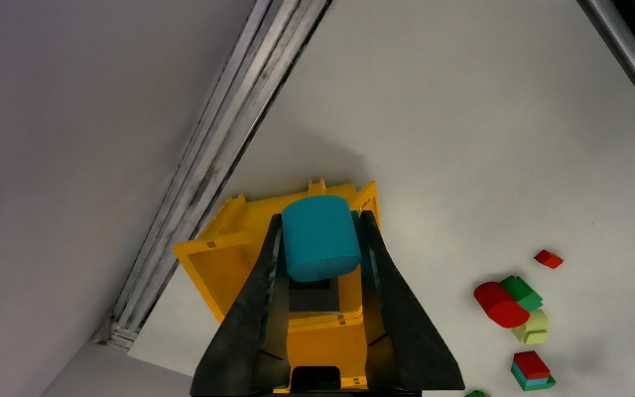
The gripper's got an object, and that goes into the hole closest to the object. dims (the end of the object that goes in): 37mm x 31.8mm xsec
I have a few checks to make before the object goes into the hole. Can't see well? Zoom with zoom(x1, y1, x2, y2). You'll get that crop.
zoom(260, 200, 410, 350)
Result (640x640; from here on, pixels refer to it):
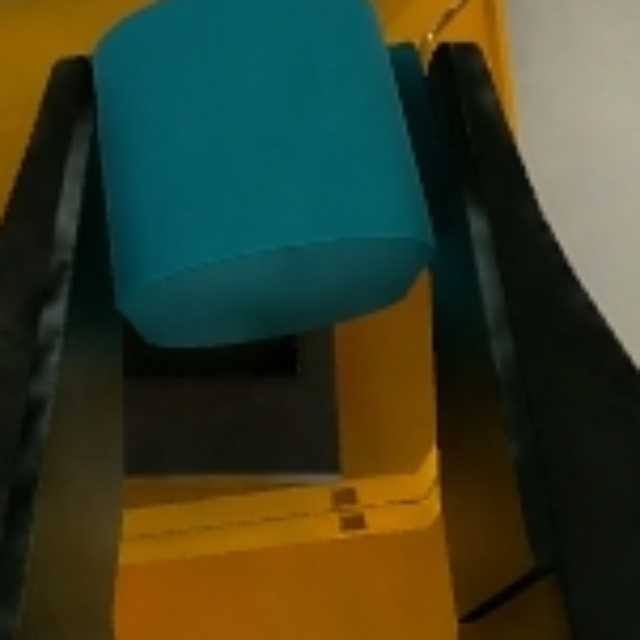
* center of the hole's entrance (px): (201,291)
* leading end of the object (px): (261,238)
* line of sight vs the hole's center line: 16 deg
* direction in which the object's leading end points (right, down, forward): [0.03, 0.45, 0.89]
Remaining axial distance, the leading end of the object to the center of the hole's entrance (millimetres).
Hard to tell at this size: roughly 46 to 71 mm. A closer look would settle it.
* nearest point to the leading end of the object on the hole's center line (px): (171,188)
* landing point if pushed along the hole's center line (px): (269,330)
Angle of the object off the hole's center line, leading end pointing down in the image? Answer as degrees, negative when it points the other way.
-5
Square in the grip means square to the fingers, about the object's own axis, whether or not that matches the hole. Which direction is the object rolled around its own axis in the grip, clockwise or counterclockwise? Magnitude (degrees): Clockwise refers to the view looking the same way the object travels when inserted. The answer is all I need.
counterclockwise, 9 deg
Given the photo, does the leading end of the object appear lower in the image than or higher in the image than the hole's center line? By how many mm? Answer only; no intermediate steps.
lower, 9.0 mm
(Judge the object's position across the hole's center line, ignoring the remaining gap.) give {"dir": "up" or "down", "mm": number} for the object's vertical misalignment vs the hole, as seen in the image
{"dir": "down", "mm": 9.0}
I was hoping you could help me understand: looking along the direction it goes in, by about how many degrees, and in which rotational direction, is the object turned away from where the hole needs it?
9° counterclockwise
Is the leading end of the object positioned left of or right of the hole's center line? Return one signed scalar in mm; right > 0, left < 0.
15.3
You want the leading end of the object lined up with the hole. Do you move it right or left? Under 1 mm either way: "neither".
left
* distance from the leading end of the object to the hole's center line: 17.8 mm
